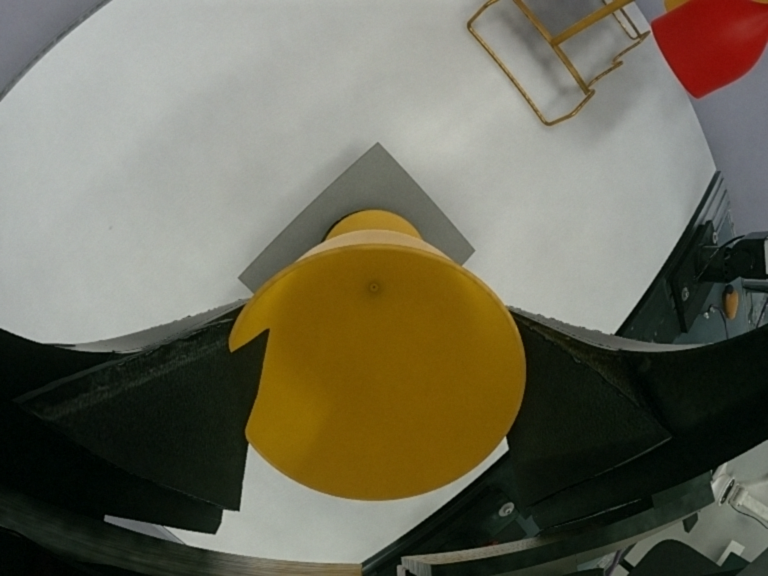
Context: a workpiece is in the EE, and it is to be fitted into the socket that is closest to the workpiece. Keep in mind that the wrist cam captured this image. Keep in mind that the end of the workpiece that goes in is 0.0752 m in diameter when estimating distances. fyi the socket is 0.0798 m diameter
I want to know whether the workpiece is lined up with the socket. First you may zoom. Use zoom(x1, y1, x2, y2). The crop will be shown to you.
zoom(240, 50, 670, 480)
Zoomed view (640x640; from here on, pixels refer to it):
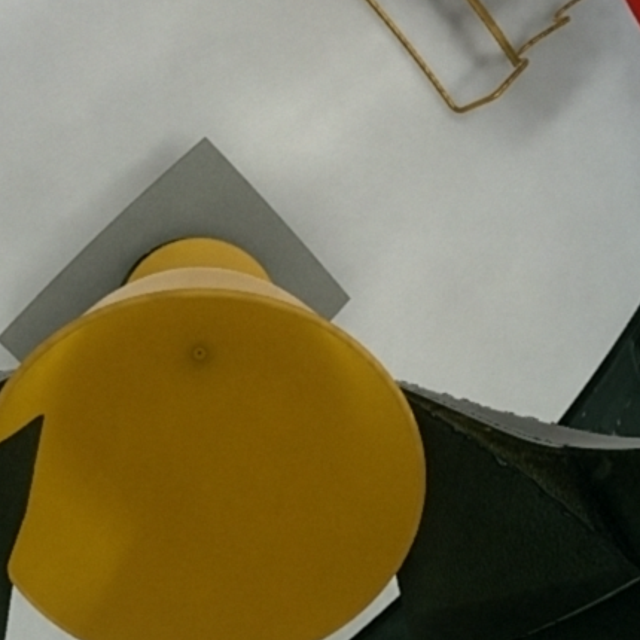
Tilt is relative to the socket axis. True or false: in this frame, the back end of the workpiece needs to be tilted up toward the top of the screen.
True
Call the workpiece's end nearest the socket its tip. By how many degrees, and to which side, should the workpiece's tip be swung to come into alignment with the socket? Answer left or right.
13 degrees, left
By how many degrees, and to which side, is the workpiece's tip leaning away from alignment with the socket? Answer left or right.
13 degrees, right
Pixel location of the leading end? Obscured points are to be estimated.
(199, 318)
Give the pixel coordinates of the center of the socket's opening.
(194, 317)
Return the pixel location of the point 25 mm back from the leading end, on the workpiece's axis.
(199, 330)
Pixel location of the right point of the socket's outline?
(269, 317)
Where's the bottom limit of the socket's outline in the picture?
(194, 397)
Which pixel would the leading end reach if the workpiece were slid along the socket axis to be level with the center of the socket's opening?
(192, 317)
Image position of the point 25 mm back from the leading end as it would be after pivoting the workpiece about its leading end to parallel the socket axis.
(213, 319)
